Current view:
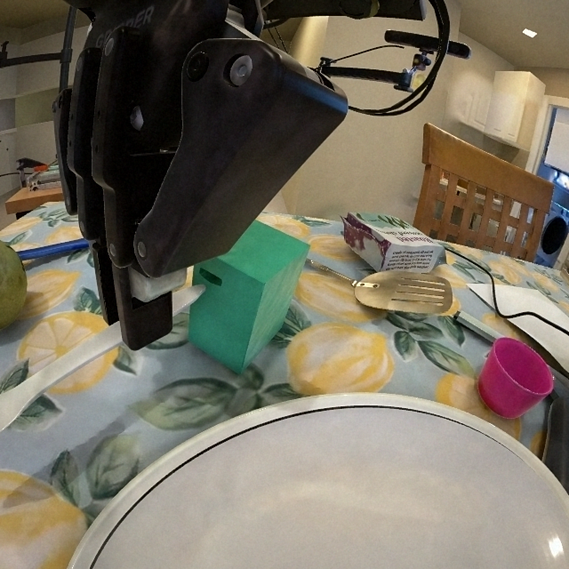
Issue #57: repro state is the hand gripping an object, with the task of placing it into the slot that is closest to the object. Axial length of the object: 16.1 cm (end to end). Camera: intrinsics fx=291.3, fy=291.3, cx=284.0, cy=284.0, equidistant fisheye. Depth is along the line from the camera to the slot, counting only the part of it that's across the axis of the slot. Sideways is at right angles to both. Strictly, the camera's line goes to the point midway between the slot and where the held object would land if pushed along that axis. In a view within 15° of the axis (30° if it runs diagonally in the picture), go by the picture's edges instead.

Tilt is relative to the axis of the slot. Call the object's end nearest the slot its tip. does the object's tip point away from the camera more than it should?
no
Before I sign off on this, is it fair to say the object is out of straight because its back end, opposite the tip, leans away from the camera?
Yes
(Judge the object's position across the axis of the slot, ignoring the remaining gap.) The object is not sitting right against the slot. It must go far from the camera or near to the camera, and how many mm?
Near to the camera, by 5.9 mm.
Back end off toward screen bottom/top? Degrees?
Toward screen top, 4°
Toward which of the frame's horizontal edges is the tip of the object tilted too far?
Toward the bottom edge
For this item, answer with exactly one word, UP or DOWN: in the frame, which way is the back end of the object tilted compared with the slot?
UP
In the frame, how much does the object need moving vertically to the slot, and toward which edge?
2.2 mm, toward the top edge
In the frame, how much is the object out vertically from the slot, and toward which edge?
2.2 mm, toward the bottom edge
